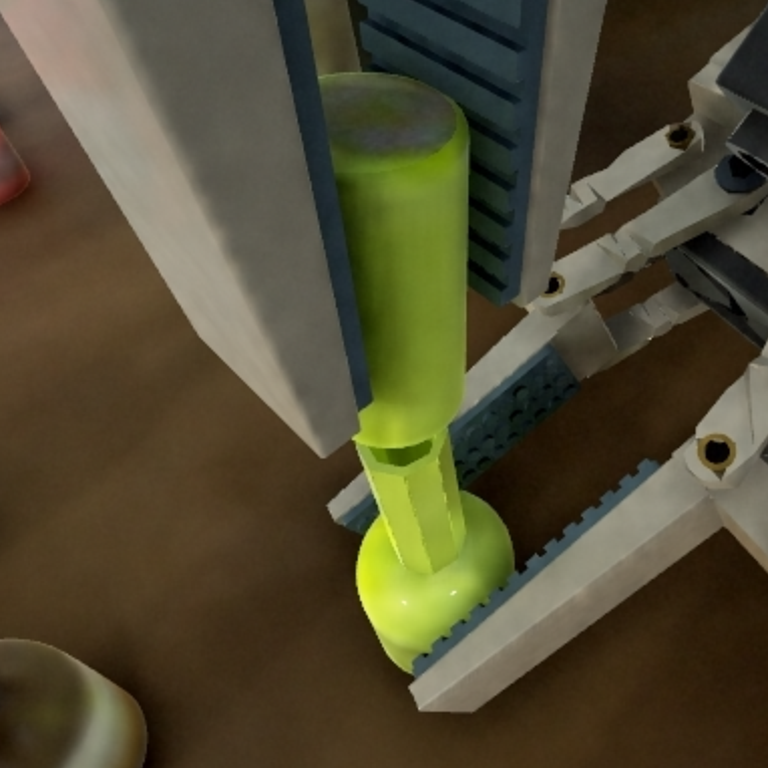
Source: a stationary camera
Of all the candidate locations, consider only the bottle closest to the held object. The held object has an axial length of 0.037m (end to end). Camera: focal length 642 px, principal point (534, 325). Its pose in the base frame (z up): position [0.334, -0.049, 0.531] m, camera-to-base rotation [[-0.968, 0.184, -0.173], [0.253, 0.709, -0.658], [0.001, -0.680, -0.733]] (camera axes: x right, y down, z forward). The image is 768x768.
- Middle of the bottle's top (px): (402, 436)
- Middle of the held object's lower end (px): (396, 392)
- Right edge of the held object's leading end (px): (462, 377)
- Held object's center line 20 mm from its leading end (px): (380, 271)
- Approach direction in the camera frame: [0.00, 0.68, 0.73]
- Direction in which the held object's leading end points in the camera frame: [-0.08, 0.68, 0.73]
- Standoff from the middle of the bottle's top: 14.2 mm
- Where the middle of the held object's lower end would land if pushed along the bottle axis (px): (412, 454)

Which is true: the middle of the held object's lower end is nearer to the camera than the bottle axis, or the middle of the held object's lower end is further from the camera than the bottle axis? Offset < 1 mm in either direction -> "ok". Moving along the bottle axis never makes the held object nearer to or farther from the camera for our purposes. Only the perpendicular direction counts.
Nearer

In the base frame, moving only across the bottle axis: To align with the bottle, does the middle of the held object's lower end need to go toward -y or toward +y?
-y

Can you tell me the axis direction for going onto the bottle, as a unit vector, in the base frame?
[0.00, 0.00, -1.00]

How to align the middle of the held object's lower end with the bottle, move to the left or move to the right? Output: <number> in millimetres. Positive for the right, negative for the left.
-0.7

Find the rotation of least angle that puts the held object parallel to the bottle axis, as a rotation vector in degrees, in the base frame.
[1, 4, 0]

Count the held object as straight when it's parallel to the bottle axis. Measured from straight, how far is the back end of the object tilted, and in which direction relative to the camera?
2°, toward the camera
